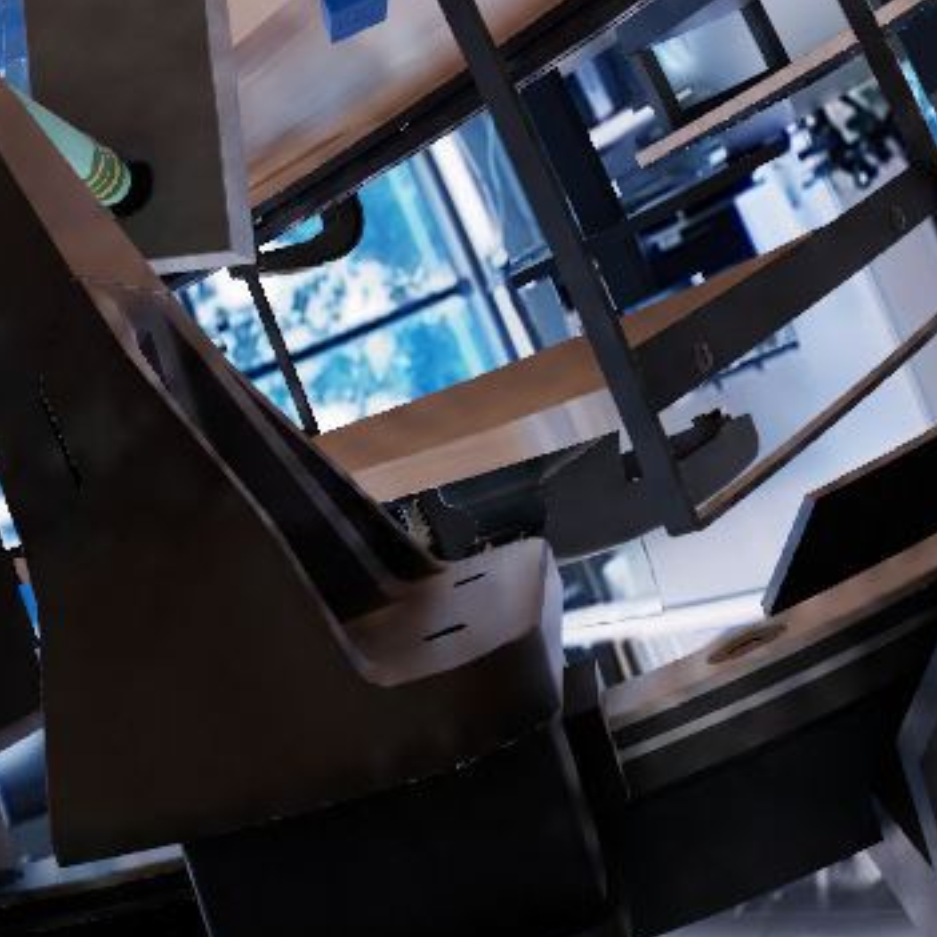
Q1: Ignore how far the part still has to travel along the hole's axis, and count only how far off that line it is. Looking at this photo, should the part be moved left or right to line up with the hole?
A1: It should be moved right.
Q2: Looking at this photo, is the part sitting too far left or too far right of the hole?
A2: It's sitting too far left.
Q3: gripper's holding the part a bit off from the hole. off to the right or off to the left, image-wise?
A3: to the left
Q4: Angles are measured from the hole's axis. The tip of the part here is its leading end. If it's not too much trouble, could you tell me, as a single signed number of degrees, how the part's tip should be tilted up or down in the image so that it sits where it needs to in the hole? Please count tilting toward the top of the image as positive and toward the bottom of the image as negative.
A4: +4°
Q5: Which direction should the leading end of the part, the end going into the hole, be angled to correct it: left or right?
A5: left
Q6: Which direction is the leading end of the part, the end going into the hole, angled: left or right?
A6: right
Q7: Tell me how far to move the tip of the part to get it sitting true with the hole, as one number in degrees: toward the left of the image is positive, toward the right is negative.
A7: 5°
